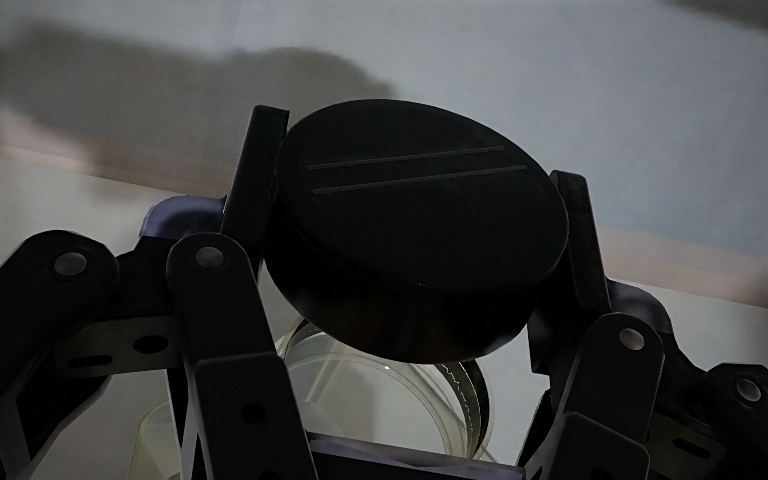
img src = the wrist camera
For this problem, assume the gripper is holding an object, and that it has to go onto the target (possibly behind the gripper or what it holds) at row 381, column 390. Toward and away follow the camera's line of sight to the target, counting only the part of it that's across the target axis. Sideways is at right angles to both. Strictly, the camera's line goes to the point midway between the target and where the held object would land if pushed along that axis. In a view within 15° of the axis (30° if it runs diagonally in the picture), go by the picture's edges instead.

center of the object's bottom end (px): [401, 256]
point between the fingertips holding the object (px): [413, 161]
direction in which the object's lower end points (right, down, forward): [-0.23, 0.74, 0.64]
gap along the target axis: 26.7 mm
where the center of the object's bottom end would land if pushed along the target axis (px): [360, 335]
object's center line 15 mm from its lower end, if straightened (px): [428, 203]
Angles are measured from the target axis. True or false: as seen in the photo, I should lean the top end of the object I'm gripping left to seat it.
False
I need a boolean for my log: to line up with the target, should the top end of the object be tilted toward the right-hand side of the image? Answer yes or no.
yes
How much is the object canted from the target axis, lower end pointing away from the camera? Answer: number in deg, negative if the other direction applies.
-2
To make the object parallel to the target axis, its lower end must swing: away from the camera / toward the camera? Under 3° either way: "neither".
neither
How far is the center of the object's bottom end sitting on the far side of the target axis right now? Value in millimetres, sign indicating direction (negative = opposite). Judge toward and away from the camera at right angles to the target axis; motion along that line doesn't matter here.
7.0
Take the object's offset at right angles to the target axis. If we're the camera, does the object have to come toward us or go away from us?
toward us
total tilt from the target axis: 7°
